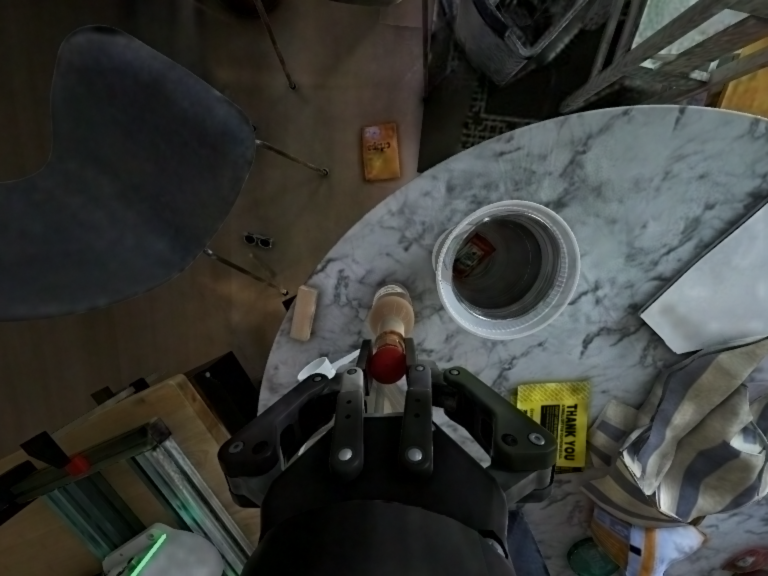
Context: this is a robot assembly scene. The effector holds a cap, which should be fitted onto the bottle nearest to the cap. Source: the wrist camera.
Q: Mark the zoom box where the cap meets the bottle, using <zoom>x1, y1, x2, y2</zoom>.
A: <zoom>340, 290, 440, 390</zoom>
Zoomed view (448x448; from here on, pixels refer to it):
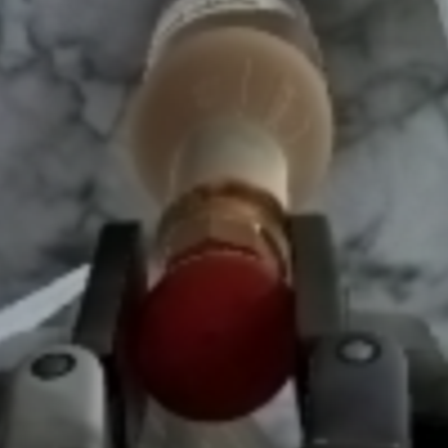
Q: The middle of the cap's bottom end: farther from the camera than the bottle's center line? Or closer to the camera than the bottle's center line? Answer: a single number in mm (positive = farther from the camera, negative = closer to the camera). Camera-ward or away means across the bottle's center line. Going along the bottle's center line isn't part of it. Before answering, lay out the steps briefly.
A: Leading end at [218, 329], bottle at [217, 295]
Gap along the axis ≈ 13.1 mm
Pushed straight on, it lands at [220, 290]
Its miss has a component of 5.7 px closer to the camera
Scale that way ≈ 5.43 px/mm
Offset = 5.7 / 5.43 = 1.0 mm
Answer: -1.0
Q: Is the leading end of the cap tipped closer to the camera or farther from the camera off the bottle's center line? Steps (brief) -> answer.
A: Leading end at [218, 329]
10 mm back along its center line: [213, 337]
If it were straight, that would be at [216, 363]
The difference has a component of 22.5 px closer to the camera
At about 6.06 px/mm, that's 22.5 / 6.06 = 3.7 mm
Its back end leans asin(3.7 / 10) = 22° that way, so its leading end points farther from the camera
Answer: farther
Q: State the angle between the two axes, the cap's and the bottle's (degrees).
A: 22°
